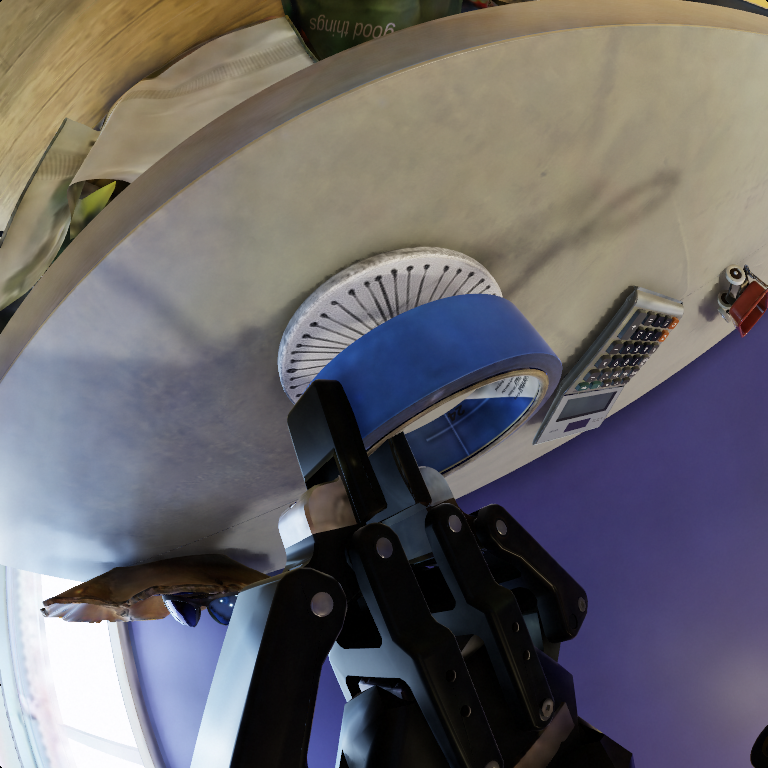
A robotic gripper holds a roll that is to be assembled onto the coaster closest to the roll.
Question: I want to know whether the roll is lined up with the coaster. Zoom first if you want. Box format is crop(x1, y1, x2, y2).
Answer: crop(100, 70, 510, 480)
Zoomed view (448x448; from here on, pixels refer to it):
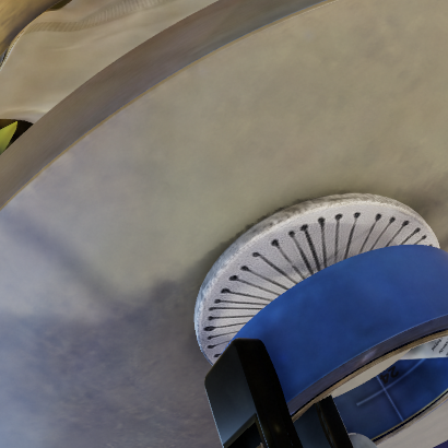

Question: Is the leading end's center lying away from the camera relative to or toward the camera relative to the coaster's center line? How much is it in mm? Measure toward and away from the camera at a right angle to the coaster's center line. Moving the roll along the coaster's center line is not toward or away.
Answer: 11.4 mm toward

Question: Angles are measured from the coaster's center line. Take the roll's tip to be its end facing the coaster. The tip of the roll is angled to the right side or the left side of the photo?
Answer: It is angled to the left side.

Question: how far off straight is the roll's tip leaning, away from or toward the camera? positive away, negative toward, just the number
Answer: -5.0°

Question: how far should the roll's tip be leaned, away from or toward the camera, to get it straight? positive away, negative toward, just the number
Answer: +5.0°

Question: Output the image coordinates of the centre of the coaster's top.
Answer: (327, 313)

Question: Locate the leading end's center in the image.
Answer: (348, 347)

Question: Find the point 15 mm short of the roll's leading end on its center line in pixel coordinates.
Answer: (369, 383)

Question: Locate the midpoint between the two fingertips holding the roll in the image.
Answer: (254, 359)

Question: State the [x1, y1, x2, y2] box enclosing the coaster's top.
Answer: [196, 202, 441, 386]

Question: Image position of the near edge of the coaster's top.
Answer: (282, 221)

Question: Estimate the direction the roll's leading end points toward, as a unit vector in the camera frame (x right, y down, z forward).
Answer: [-0.41, -0.78, 0.47]

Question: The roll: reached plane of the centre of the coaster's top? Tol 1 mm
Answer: No

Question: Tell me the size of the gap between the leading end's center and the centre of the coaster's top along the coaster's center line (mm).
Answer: 24.8

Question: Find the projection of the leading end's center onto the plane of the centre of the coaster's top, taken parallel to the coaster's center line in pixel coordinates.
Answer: (323, 295)

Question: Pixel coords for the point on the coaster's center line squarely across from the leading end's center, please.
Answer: (351, 363)

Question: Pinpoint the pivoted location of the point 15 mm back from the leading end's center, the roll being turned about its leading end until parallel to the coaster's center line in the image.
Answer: (365, 383)

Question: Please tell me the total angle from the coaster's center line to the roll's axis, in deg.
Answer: 6.4
